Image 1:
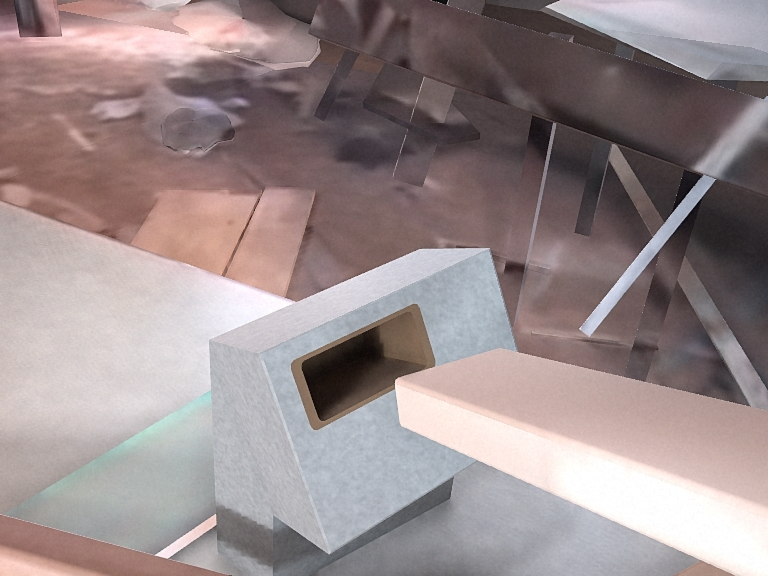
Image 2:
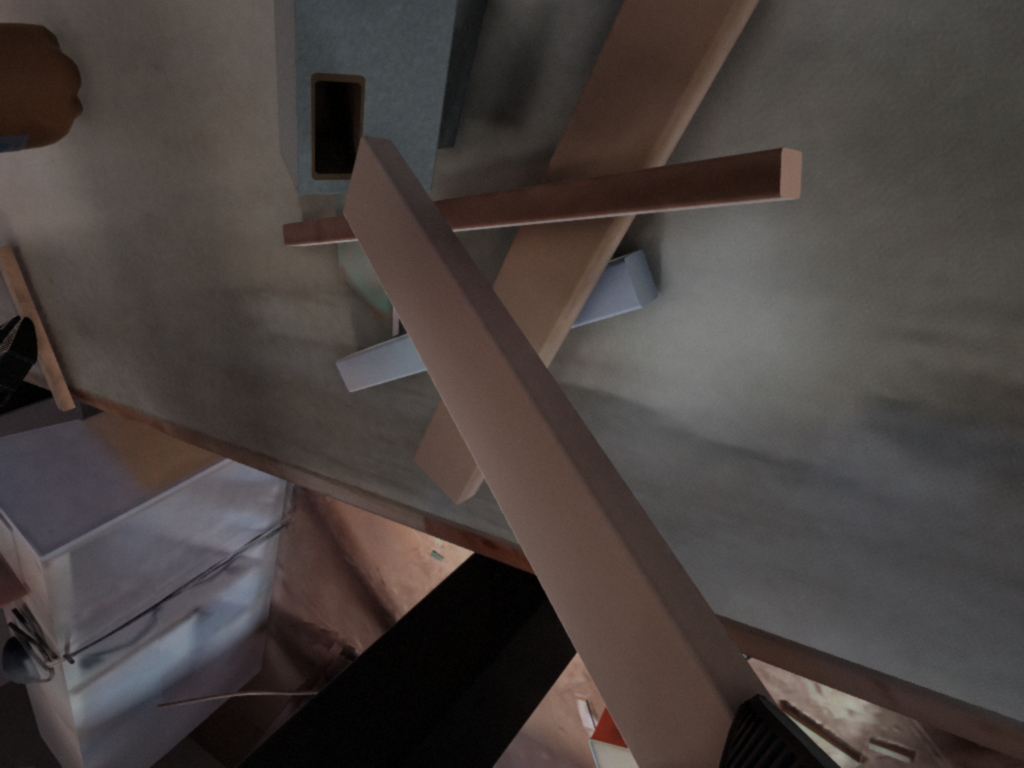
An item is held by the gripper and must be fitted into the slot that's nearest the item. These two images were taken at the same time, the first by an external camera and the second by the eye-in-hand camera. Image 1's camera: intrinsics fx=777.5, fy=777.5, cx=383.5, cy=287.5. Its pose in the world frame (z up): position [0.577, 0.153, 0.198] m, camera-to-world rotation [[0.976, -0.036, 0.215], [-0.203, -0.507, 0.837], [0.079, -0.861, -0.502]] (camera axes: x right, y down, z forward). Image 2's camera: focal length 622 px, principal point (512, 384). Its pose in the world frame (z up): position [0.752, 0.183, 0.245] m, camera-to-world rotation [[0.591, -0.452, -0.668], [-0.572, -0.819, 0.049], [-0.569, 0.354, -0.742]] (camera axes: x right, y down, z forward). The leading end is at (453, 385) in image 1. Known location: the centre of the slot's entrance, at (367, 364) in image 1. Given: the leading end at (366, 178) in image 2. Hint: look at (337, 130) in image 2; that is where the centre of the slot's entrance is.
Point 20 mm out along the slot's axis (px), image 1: (414, 375)
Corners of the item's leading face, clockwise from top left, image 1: (394, 378), (503, 346), (508, 392), (400, 428)
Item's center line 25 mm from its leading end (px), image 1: (537, 413)
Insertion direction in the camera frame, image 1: [-0.53, -0.04, 0.85]
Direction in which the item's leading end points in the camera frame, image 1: [-0.51, -0.08, 0.86]
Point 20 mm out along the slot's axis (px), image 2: (353, 157)
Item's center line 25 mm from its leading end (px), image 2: (394, 223)
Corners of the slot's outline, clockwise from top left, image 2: (314, 80), (361, 83), (357, 173), (314, 173)
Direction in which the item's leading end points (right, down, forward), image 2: [-0.45, -0.71, 0.54]
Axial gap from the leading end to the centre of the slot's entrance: 33.8 mm
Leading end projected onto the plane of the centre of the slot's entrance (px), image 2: (338, 129)
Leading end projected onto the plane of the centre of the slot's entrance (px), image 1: (368, 365)
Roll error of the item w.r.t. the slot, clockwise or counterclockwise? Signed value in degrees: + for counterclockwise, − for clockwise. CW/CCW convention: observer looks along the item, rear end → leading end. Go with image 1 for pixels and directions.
-10
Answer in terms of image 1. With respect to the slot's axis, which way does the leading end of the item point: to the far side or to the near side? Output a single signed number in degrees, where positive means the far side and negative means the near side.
1
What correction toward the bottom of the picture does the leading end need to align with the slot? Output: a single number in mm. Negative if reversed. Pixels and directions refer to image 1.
-0.2
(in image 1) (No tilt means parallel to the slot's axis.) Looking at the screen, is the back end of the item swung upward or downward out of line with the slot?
downward
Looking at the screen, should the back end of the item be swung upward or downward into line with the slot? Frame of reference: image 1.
upward
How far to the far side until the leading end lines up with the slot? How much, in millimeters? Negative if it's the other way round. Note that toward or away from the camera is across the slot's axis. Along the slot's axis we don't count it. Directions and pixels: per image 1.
-0.4
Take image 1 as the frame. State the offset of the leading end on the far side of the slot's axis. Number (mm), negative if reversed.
0.4
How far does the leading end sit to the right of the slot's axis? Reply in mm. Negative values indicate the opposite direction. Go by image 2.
0.4
